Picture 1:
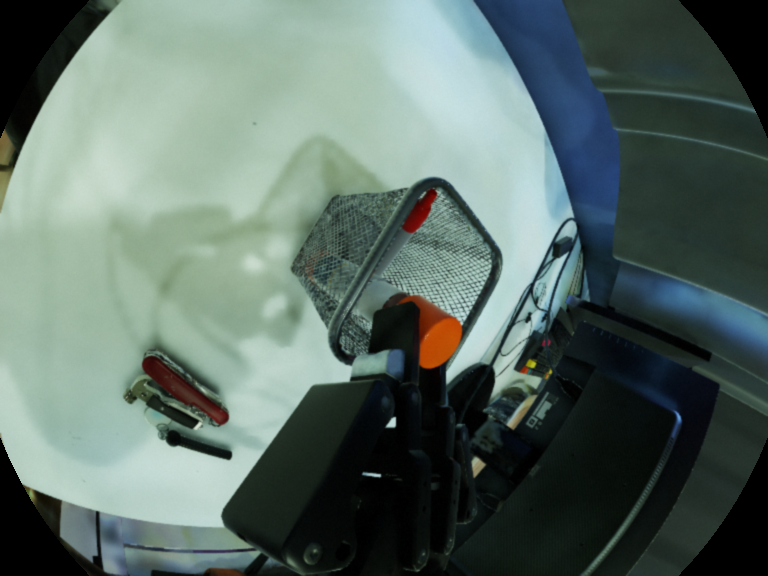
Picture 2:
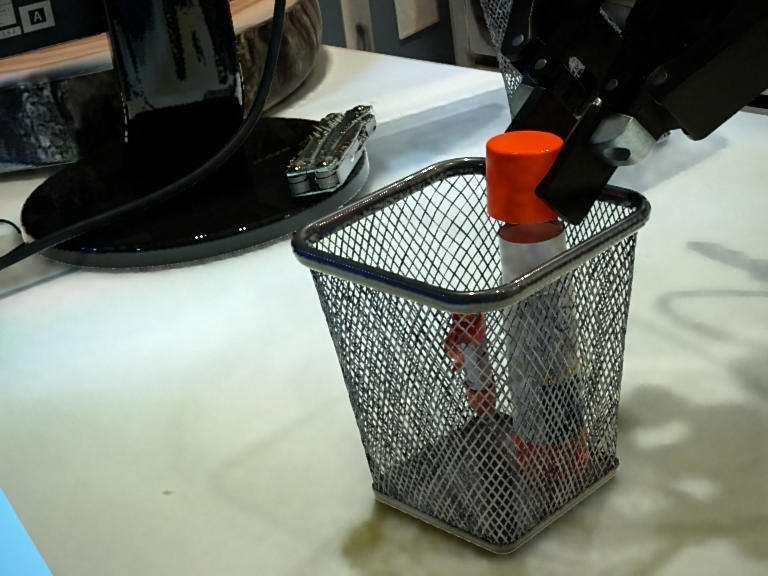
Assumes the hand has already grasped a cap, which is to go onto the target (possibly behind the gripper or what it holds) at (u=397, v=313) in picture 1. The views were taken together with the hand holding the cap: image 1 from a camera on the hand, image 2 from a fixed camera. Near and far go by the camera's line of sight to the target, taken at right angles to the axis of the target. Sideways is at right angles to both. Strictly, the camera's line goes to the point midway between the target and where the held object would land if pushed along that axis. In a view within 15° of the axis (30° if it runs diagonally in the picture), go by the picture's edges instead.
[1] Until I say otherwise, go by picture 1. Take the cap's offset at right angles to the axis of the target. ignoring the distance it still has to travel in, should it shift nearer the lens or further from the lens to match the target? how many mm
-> nearer the lens, 1.6 mm
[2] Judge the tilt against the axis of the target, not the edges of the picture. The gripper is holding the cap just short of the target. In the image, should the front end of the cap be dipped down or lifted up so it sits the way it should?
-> down
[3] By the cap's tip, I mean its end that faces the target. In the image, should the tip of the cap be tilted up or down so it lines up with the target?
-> down
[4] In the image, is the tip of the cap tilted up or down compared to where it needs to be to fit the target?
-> up
